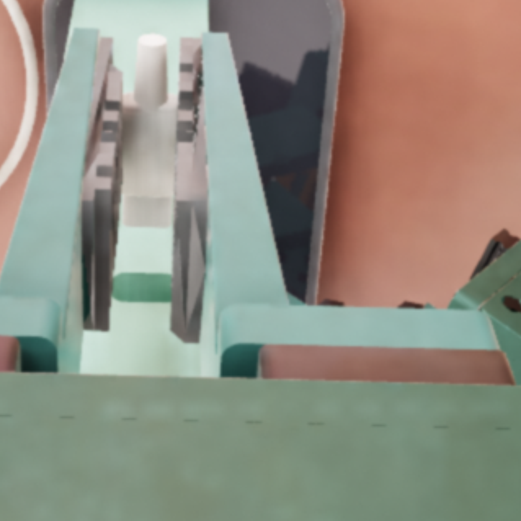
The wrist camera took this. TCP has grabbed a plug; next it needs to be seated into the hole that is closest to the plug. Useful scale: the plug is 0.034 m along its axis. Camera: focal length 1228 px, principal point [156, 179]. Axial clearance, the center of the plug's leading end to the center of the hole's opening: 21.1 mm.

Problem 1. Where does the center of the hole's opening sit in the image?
[145, 287]

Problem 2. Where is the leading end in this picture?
[146, 224]

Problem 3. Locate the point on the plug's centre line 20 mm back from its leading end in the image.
[150, 120]

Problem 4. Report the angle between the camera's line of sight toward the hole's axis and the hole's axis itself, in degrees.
49.8

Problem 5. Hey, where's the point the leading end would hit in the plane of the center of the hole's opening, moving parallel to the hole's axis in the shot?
[146, 318]

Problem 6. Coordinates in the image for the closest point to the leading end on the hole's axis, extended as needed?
[146, 194]

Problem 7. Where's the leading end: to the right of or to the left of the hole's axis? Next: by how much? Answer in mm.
0 mm

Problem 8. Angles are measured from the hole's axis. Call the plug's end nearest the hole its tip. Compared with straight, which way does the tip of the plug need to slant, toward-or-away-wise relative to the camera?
Away from the camera

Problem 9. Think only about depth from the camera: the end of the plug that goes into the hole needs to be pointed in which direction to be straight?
Away from the camera

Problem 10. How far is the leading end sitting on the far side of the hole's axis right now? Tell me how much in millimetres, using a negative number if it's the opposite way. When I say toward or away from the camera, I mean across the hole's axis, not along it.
-9

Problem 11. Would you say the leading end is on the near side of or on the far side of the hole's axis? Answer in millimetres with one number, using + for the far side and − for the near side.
-9
